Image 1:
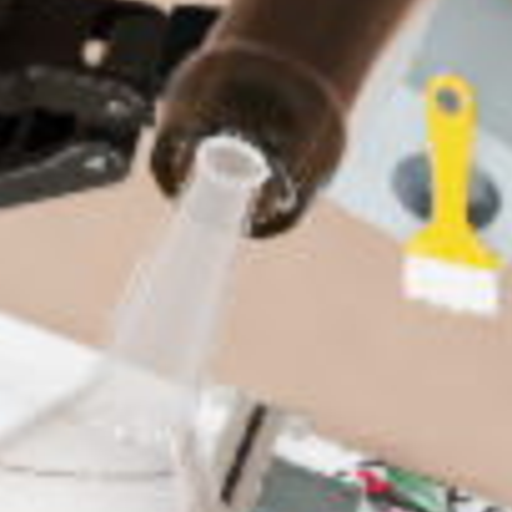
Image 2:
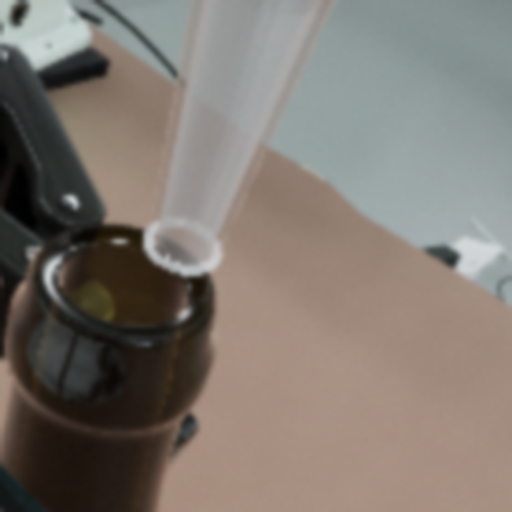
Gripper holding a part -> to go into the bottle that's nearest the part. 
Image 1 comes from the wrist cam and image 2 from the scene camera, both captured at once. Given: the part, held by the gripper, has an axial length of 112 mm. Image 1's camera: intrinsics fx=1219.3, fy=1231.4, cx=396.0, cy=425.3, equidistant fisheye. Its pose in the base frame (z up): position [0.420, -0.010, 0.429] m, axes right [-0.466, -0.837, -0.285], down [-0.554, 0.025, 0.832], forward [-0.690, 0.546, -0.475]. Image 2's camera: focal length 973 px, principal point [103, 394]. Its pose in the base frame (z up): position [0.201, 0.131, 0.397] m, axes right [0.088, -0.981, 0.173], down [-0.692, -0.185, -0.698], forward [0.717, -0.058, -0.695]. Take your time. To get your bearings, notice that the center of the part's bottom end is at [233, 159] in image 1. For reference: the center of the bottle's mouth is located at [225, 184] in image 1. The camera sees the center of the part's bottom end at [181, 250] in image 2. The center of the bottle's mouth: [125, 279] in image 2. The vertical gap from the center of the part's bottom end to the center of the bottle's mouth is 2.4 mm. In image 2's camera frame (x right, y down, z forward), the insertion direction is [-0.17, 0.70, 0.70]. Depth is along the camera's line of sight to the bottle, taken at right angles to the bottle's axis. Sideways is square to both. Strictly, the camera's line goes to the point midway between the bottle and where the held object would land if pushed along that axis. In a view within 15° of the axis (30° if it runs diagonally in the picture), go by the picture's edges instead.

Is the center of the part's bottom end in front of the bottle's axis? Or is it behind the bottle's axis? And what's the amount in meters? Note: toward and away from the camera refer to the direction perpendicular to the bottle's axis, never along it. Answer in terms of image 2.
0.0076 m behind
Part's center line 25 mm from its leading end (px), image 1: [181, 288]
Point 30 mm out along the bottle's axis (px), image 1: [155, 327]
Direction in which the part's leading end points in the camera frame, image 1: [0.24, -0.87, 0.43]
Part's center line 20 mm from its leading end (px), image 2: [215, 141]
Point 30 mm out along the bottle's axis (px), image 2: [169, 97]
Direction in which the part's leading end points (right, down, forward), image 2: [-0.18, 0.64, 0.74]
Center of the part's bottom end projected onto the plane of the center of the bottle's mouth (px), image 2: [177, 262]
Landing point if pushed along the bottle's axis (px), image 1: [238, 148]
